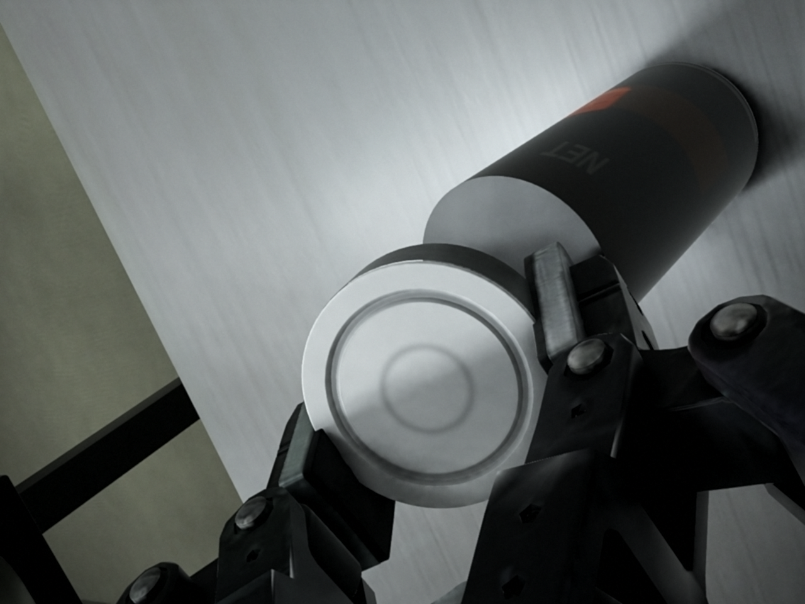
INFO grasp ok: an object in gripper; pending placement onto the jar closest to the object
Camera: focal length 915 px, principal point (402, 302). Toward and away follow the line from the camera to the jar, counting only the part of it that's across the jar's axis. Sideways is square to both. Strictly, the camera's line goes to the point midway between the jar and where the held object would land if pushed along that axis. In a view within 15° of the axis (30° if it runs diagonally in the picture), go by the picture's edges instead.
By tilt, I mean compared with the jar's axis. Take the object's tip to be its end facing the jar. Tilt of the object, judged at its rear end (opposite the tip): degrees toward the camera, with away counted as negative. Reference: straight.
24.3°

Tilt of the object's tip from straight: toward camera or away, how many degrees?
Away, 24.3°
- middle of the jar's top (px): (511, 279)
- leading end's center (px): (441, 362)
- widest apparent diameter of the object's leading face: 244 px
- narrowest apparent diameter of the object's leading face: 224 px
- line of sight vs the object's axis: 22.2°
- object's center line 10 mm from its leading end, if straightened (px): (408, 391)
